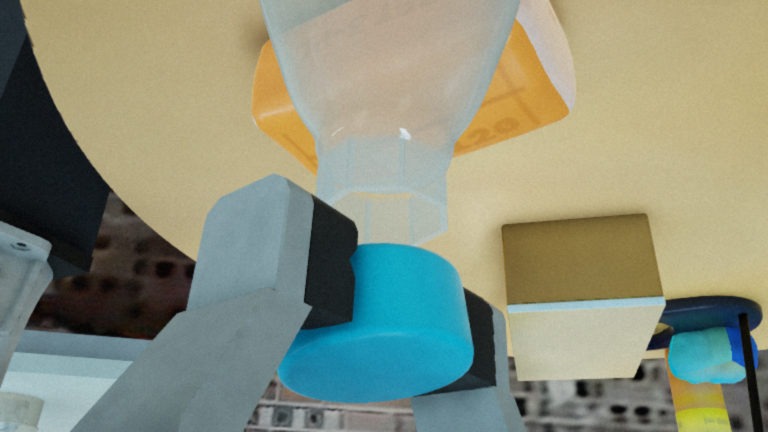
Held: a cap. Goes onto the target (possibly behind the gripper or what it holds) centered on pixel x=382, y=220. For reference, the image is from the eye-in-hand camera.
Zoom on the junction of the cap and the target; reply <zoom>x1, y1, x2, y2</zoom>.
<zoom>150, 52, 530, 432</zoom>
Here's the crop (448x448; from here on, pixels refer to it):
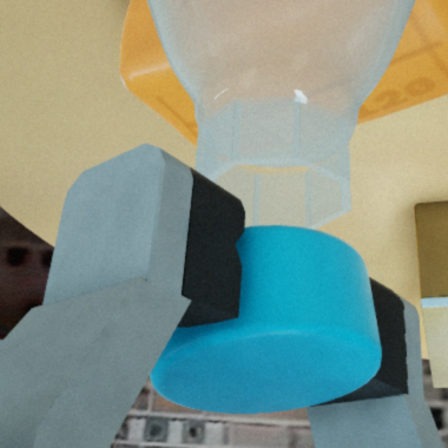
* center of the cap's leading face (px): (259, 278)
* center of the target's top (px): (274, 198)
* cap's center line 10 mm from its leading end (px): (264, 343)
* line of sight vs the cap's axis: 63°
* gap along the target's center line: 15 mm
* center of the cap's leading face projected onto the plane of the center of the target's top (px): (262, 187)
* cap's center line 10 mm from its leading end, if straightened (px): (256, 346)
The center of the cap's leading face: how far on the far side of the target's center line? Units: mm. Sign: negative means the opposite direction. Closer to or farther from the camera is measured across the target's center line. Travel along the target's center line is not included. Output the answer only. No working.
-4
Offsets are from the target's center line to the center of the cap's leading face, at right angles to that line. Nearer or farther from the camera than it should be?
nearer
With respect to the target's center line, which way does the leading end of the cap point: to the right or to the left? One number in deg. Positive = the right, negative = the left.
-6
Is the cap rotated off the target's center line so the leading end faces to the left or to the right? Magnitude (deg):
6° left
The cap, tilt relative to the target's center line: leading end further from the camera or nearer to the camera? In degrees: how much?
5° further
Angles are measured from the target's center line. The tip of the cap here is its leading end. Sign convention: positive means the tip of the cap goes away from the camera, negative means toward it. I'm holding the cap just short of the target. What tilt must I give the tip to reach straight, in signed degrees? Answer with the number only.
-5
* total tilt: 8°
